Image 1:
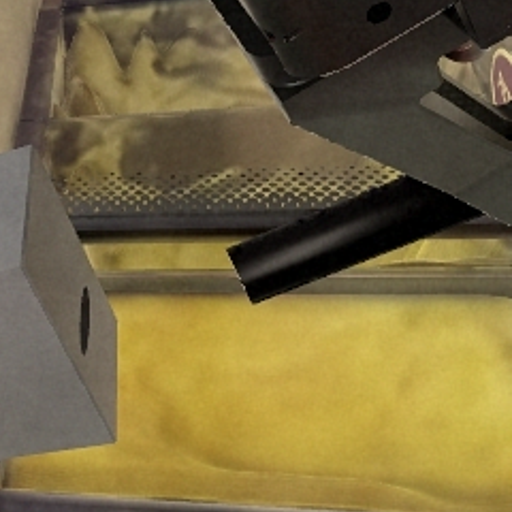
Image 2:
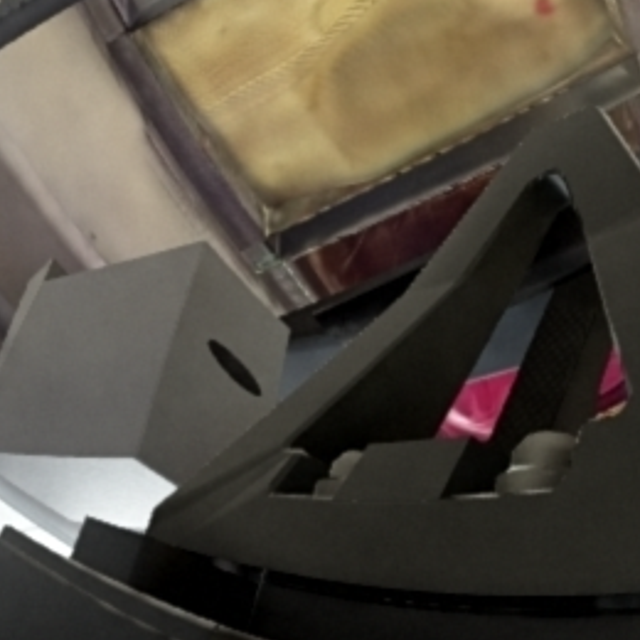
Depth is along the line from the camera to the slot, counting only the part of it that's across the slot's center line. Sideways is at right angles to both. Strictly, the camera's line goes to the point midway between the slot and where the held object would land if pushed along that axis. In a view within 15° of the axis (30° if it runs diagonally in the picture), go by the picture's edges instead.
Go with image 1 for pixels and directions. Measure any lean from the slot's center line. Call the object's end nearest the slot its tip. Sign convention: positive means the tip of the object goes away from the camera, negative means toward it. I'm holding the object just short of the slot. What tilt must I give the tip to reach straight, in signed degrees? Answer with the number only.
8
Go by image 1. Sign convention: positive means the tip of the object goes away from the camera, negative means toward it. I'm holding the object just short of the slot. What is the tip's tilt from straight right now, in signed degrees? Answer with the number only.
-8
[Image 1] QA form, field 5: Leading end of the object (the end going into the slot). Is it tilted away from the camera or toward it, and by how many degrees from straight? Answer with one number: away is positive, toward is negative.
-8°
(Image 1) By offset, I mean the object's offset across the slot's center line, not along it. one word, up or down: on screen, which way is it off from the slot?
up
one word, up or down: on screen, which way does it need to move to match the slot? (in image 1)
down
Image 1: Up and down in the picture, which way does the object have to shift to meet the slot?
Down
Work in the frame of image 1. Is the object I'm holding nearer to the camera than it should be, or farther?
It's farther than it should be.
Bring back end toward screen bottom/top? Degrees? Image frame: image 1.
Toward screen bottom, 11°
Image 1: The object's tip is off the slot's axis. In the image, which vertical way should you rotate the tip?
Up
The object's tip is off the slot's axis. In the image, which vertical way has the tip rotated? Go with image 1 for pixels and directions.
Down
